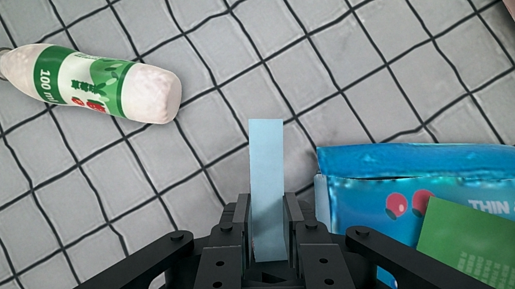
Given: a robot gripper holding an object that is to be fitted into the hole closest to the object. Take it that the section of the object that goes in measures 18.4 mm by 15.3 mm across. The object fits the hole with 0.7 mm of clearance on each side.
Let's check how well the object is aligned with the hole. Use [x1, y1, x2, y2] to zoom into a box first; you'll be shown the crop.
[160, 70, 360, 270]
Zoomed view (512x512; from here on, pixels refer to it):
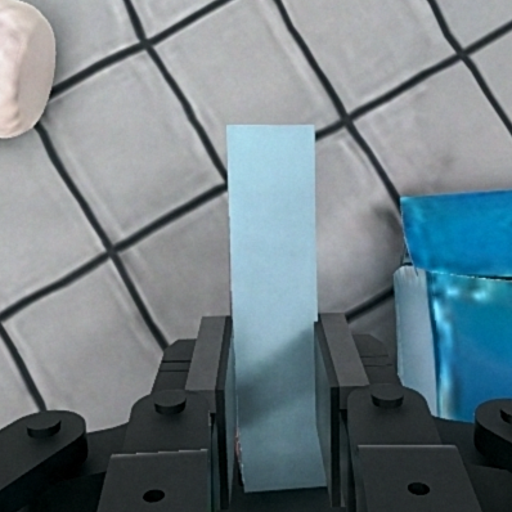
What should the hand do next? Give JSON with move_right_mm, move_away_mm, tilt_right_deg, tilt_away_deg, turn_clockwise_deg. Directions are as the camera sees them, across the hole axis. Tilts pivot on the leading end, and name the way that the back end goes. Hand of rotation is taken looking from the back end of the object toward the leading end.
{"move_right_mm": 0.1, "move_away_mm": 4.3, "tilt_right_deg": -1, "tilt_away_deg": 1, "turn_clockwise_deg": 6}
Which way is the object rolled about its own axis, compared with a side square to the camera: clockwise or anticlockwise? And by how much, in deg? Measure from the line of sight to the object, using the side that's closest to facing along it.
6 degrees anticlockwise
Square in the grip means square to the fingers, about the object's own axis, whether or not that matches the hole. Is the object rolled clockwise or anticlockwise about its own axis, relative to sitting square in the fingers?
Anticlockwise
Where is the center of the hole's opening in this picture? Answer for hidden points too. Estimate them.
(279, 463)
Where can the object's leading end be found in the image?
(279, 468)
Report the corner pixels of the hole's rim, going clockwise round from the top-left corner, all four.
(237, 445), (319, 443), (325, 483), (234, 486)
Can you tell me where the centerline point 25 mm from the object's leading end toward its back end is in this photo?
(277, 361)
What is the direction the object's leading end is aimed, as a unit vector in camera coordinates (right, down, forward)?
[0.03, 0.98, 0.20]
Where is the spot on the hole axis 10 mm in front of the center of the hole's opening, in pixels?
(277, 422)
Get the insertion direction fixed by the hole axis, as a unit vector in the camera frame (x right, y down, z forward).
[0.04, 0.98, 0.18]
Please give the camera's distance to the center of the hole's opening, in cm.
17.6 cm
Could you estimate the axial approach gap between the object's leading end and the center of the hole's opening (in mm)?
1.4
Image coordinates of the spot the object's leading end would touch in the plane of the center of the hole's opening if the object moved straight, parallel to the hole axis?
(279, 474)
